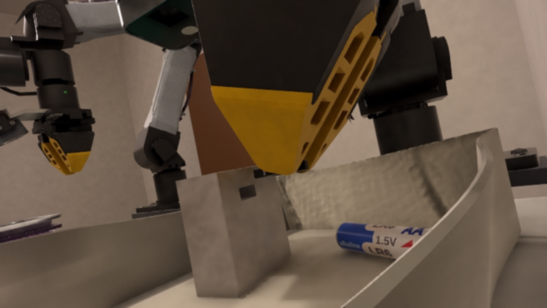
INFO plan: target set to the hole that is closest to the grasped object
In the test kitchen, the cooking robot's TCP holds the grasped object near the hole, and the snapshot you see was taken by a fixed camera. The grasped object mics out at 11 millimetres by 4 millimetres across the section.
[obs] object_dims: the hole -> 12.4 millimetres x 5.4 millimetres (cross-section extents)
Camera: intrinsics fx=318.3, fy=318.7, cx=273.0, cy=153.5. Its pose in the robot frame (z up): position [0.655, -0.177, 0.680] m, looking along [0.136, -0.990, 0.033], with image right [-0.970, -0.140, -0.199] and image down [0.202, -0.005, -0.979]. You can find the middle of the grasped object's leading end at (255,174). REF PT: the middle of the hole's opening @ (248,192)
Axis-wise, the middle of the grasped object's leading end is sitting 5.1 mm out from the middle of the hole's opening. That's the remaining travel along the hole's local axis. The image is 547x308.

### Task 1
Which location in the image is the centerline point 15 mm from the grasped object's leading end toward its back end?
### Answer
(286,168)
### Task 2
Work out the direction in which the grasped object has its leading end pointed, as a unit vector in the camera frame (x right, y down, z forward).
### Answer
[-0.87, 0.19, 0.46]
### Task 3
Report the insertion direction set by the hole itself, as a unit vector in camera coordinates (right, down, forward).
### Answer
[-0.86, 0.19, 0.47]
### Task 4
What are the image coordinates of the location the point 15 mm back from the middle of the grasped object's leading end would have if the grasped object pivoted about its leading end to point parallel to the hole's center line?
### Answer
(286,168)
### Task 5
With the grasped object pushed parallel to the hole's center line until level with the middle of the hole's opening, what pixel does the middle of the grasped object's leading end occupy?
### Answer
(245,176)
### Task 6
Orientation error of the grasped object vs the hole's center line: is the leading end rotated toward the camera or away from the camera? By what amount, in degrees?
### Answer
1° toward
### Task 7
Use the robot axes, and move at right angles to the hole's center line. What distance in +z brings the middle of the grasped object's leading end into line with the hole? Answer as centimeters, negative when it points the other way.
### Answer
-0.70
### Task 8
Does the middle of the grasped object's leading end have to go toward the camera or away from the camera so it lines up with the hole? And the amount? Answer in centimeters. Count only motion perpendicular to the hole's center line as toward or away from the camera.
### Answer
0.05 cm toward
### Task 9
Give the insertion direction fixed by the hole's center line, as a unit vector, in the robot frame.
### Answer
[0.94, -0.35, 0.00]
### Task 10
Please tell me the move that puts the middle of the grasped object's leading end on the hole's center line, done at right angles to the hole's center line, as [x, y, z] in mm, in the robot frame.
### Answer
[0.3, 0.8, -7.0]
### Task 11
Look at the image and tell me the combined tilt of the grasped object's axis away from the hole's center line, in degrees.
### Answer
1
